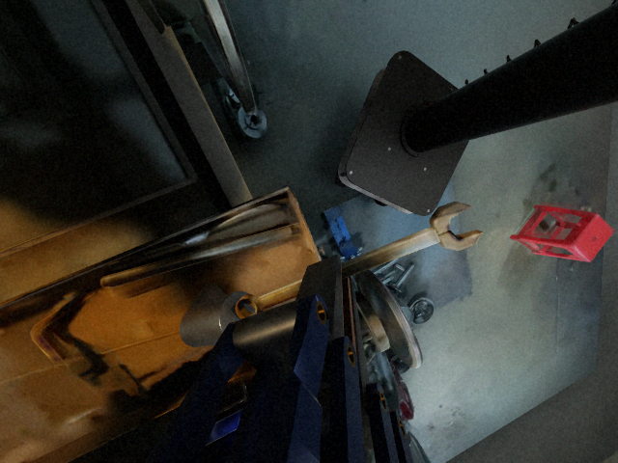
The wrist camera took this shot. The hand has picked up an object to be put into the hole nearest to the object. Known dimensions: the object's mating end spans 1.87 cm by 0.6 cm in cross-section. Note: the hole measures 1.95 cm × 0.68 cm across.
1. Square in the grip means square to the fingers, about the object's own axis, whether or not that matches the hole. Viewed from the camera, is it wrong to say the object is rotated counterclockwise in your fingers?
Yes
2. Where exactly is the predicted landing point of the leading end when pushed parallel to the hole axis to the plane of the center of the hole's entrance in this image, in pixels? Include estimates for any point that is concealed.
[233, 313]
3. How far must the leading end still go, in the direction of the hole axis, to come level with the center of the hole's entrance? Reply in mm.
6.5 mm
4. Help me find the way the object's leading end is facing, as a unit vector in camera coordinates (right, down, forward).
[-0.86, 0.43, 0.28]
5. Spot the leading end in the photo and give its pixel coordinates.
[239, 312]
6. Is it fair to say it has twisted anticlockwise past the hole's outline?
No
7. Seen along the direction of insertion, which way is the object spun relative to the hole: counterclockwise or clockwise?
It's spun clockwise.
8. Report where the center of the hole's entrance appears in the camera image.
[241, 314]
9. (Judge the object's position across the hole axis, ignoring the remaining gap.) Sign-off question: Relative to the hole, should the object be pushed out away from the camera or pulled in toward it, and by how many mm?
Out away from the camera, 6.2 mm
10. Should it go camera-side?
No.
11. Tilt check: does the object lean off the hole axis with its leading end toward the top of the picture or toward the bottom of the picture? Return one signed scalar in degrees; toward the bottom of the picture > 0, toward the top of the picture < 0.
+7
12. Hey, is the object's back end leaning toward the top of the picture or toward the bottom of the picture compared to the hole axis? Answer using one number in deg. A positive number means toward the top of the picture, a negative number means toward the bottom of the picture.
+7
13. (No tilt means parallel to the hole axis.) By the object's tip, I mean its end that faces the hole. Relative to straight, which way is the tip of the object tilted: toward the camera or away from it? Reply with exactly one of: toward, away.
toward
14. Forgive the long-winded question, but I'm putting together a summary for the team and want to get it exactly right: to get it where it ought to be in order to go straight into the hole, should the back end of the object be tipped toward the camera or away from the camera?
Toward
